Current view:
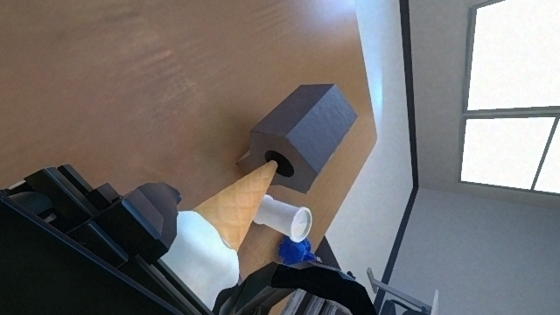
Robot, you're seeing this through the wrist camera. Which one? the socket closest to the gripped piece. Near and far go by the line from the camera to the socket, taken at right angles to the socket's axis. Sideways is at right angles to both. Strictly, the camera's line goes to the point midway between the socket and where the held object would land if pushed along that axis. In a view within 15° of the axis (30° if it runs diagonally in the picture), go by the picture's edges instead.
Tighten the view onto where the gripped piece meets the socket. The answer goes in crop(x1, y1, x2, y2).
crop(170, 100, 360, 290)
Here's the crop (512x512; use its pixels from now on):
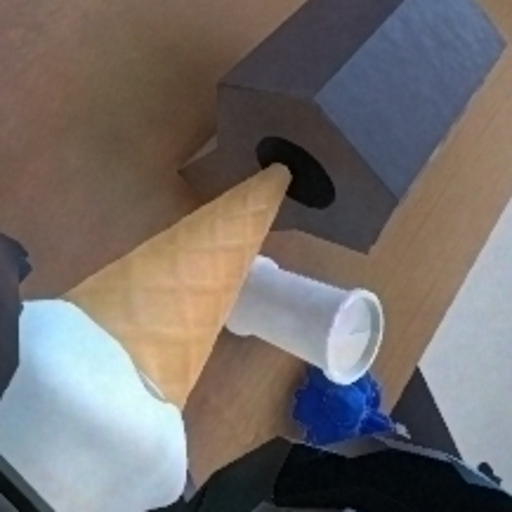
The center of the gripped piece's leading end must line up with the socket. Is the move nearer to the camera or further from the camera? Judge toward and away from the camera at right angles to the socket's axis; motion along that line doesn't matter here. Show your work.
Leading end at [284, 169], socket at [294, 173]
Gap along the axis ≈ 3.7 mm
Pushed straight in, it lands at [294, 158]
Its miss has a component of 11.4 px nearer to the camera
Scale that way ≈ 2.09 px/mm
Offset = 11.4 / 2.09 = 5.5 mm
Answer: Further
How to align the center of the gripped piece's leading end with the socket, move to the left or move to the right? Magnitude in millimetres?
2.4 mm right
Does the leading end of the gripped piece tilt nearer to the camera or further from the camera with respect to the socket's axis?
Further
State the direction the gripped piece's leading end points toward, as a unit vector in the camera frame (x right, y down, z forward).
[0.54, -0.61, 0.58]
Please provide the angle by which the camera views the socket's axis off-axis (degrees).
61
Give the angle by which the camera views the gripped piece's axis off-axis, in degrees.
57
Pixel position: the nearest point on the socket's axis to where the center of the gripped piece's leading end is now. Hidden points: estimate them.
[285, 184]
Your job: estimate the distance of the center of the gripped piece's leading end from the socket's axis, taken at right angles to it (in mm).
6.0
